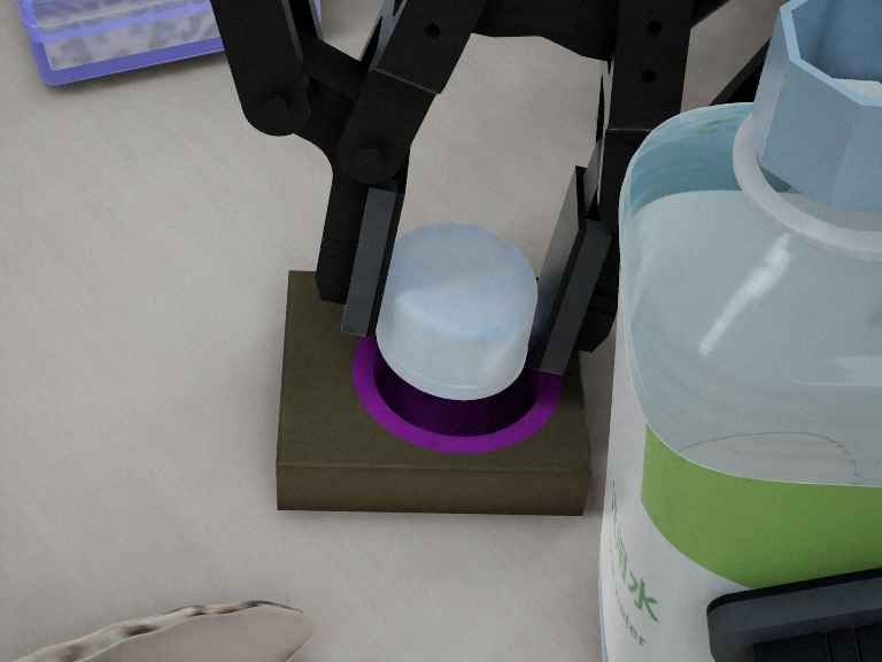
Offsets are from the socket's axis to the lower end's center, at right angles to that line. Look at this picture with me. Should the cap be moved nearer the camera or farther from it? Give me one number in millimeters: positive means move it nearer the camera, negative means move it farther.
+3.6 mm

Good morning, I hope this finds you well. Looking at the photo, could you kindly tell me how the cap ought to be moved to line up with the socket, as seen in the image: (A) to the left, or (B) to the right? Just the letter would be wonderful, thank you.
B

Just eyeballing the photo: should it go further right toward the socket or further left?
It should go further right.

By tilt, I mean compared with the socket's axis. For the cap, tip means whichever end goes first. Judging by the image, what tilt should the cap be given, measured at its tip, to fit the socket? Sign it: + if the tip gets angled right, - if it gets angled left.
8°
